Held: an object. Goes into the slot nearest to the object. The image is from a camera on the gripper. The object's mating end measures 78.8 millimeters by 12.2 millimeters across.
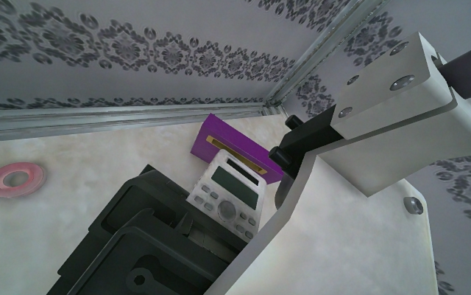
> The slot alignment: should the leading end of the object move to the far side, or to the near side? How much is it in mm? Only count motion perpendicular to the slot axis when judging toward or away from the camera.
Can't tell exactly from this view: probably between 11.0 mm to the near side and 1.0 mm to the far side. A closer look or another angle would help.

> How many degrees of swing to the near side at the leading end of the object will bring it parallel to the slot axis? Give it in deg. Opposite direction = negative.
20.3

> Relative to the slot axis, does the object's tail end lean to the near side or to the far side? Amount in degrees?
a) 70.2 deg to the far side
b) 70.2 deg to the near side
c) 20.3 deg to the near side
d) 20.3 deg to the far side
c

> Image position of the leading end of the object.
[242, 166]

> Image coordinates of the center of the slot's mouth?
[237, 156]

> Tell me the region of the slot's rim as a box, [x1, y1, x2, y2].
[210, 138, 263, 171]

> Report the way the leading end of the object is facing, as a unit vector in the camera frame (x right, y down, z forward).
[0.30, -0.52, 0.80]

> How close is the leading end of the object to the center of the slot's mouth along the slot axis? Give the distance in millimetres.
8.4 mm

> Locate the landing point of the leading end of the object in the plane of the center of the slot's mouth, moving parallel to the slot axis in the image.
[244, 161]

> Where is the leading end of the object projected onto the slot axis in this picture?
[235, 161]
